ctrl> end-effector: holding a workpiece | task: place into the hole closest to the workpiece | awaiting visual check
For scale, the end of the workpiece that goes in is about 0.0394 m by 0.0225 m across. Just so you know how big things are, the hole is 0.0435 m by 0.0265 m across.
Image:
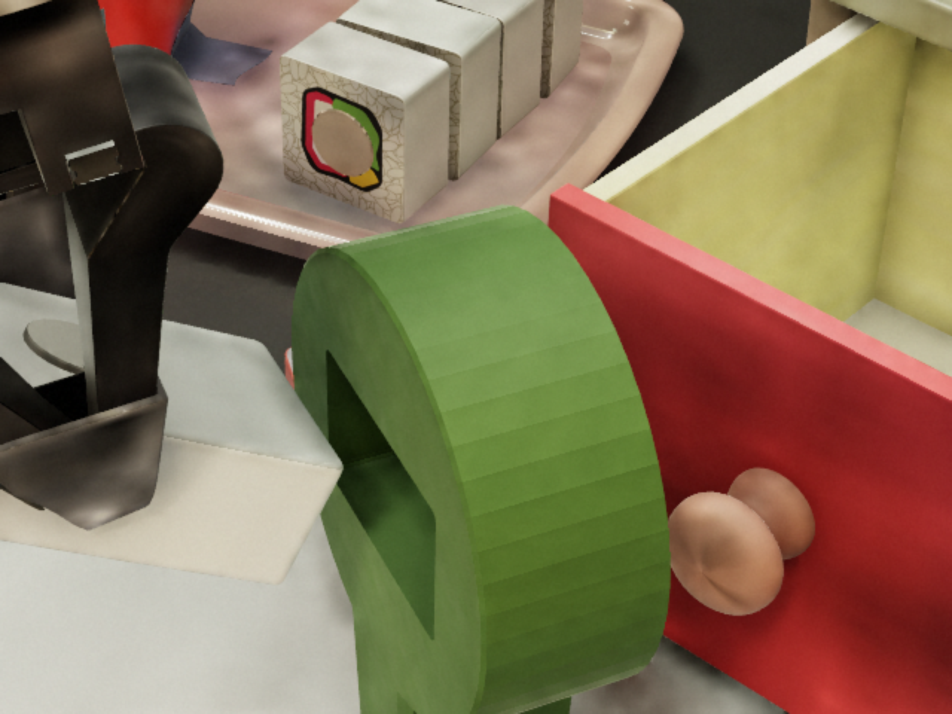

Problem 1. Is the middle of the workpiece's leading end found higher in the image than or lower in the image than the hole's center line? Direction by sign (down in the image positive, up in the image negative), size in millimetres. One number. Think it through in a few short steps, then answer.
Leading end at [277, 461], hole at [378, 492]
Gap along the axis ≈ 12.3 mm
Pushed straight in, it lands at [350, 441]
Its miss has a component of 56.4 px up in the image
Scale that way ≈ 6.37 px/mm
Offset = 56.4 / 6.37 = 8.9 mm
=> -8.9
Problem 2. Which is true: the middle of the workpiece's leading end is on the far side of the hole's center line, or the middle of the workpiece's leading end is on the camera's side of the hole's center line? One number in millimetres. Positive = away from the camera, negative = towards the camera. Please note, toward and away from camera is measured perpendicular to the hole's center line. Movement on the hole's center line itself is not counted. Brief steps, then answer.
Leading end at [277, 461], hole at [378, 492]
Gap along the axis ≈ 12.3 mm
Pushed straight in, it lands at [350, 441]
Its miss has a component of 14.0 px away from the camera
Scale that way ≈ 1.78 px/mm
Offset = 14.0 / 1.78 = 7.9 mm
=> +7.9
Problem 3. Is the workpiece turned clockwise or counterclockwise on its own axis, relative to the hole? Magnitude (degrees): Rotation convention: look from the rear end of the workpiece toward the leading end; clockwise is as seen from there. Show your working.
Across its leading end, its midline runs from [249, 520] to [305, 401]
Matched to the hole, that would run from [247, 516] to [308, 405]
So it's rolled about 5° counterclockwise
=> 5 degrees counterclockwise
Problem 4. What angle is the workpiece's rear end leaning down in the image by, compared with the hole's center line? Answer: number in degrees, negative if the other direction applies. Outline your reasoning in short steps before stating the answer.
Leading end at [277, 461]
10 mm back along its center line: [221, 450]
If it were straight, that would be at [216, 478]
The difference has a component of 25.3 px up in the image
At about 6.45 px/mm, that's 25.3 / 6.45 = 3.9 mm
Its rear end leans asin(3.9 / 10) = 23° that way, so its leading end points down in the image
=> -23
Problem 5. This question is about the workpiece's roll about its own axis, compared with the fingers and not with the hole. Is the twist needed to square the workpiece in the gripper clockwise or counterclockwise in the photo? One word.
clockwise
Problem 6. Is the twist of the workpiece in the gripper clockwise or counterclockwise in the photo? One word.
counterclockwise
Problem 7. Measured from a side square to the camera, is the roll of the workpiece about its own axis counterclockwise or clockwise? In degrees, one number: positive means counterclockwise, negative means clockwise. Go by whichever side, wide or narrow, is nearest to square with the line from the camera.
-27
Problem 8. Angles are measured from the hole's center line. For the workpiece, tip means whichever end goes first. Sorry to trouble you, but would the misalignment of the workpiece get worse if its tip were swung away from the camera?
Yes
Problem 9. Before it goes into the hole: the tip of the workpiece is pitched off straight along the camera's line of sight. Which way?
Away from the lens
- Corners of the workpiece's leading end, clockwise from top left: [265, 340], [349, 468], [289, 590], [212, 455]
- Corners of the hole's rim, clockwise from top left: [325, 345], [435, 515], [434, 644], [329, 471]
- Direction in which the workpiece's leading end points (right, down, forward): [0.82, 0.20, 0.54]
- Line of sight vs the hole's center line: 74 degrees
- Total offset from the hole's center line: 11.8 mm
